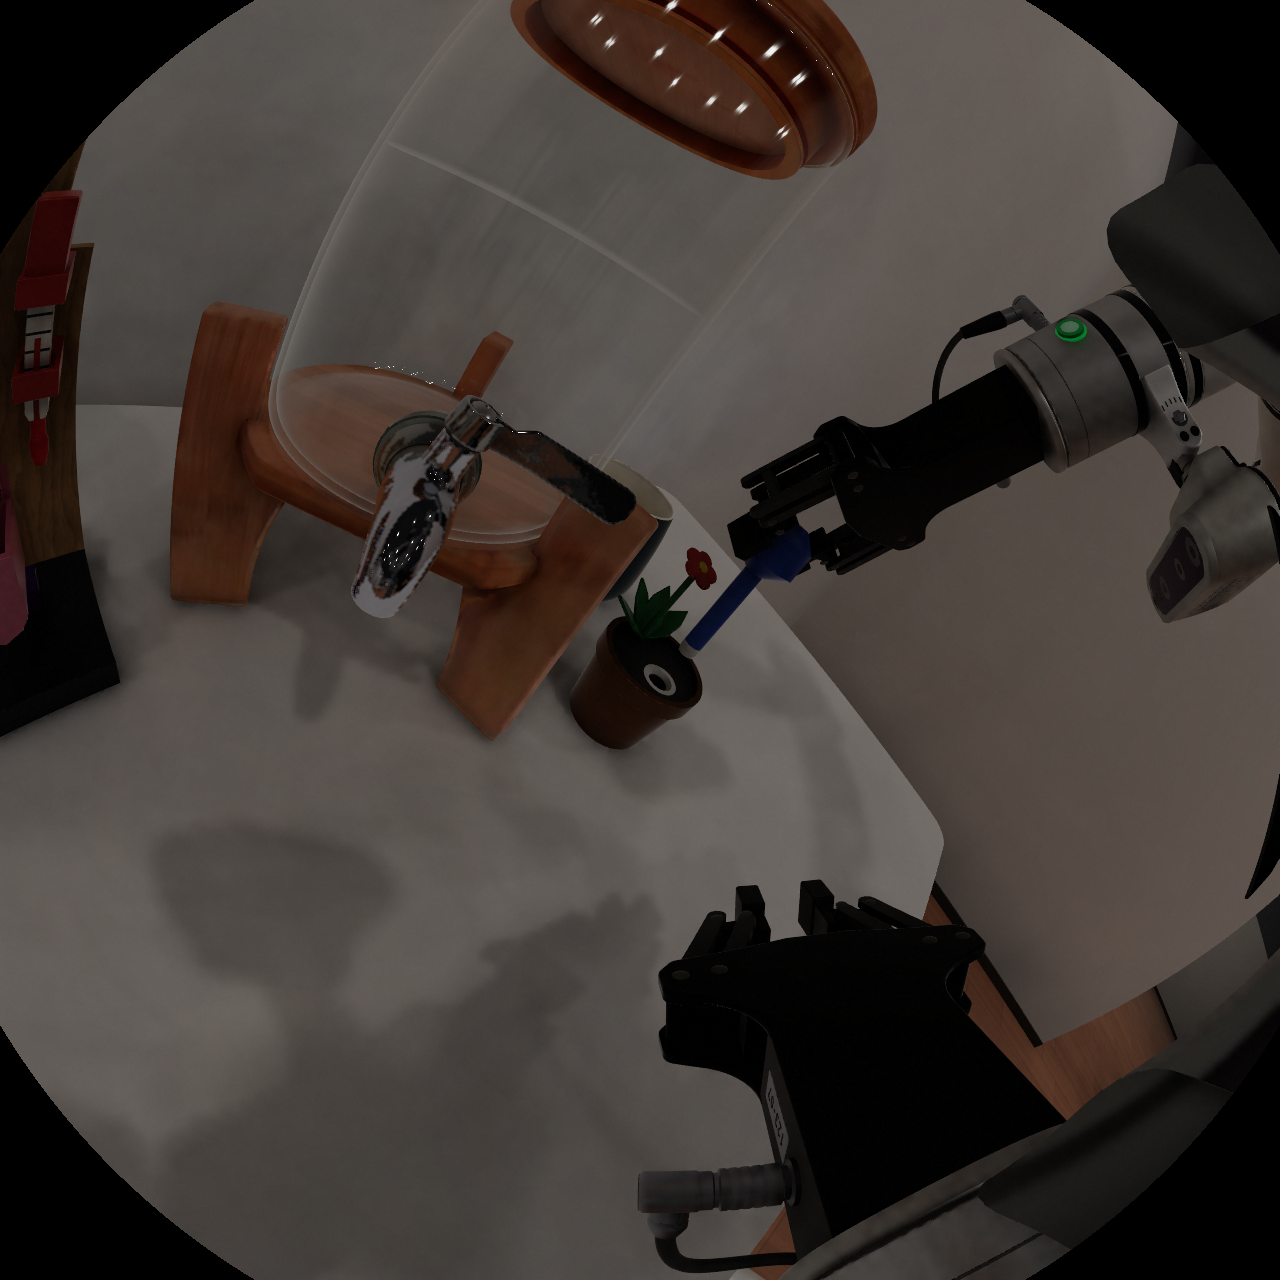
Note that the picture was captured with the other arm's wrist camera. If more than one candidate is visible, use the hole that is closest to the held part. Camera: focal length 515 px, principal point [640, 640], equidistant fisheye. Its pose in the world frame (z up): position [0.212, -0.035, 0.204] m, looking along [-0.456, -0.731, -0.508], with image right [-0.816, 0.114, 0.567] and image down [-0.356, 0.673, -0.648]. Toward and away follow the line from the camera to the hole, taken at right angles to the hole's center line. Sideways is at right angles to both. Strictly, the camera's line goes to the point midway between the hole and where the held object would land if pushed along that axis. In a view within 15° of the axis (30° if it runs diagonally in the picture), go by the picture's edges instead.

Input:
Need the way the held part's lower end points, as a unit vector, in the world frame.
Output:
[0.03, 0.11, -0.99]

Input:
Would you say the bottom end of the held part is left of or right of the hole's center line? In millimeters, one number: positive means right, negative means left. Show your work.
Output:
Lower end at [685, 653], hole at [660, 679]
Gap along the axis ≈ 23.0 mm
Pushed straight in, it lands at [659, 679]
Its miss has a component of 0.3 px left
Scale that way ≈ 1.79 px/mm
Offset = 0.3 / 1.79 = 0.2 mm
=> -0.2

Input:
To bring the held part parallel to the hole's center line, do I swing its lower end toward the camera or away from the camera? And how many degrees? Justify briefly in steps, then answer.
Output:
If it were straight, the held part would be seen about 62° from end-on
It's seen about 68° from end-on
Its back end leans 68 - 62 = 6° away from the camera, so its lower end points toward the camera
=> Away, 6 degrees

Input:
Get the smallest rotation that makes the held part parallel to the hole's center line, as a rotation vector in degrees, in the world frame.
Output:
[-7, 1, 0]

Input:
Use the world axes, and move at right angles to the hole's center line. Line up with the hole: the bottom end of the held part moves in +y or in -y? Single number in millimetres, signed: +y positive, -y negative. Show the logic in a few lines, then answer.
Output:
Move right ≈ 0.2 mm, along [-0.80, 0.61, 0.00]
Move away from the camera ≈ 0.1 mm, along [-0.61, -0.80, 0.00]
y: 0.2 × 0.61 + 0.1 × -0.8 = 0.0 mm
=> 0.0
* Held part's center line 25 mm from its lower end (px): [714, 619]
